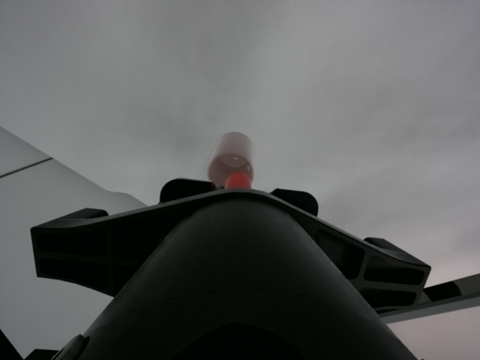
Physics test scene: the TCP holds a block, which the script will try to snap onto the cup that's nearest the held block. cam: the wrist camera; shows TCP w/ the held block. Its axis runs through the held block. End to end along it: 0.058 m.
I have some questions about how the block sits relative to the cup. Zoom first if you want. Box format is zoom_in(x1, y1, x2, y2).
zoom_in(180, 120, 290, 230)
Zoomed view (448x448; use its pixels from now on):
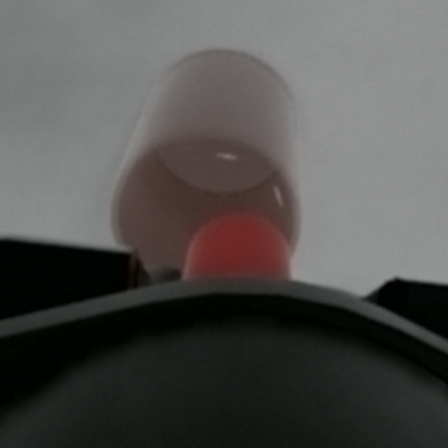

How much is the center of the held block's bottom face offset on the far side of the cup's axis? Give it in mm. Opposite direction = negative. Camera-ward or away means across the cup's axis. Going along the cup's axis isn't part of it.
-4

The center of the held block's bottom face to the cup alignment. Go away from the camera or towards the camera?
Away

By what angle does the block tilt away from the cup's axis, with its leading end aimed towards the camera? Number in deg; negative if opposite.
-1
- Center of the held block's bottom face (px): (239,257)
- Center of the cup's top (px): (204,232)
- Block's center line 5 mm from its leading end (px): (238,267)
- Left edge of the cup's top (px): (113,222)
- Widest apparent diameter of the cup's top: 182 px
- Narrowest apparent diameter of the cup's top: 156 px
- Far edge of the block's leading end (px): (233,299)
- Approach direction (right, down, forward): [0.03, -0.51, 0.86]
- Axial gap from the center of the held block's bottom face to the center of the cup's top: 18 mm
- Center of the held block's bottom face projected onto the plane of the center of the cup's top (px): (241,226)
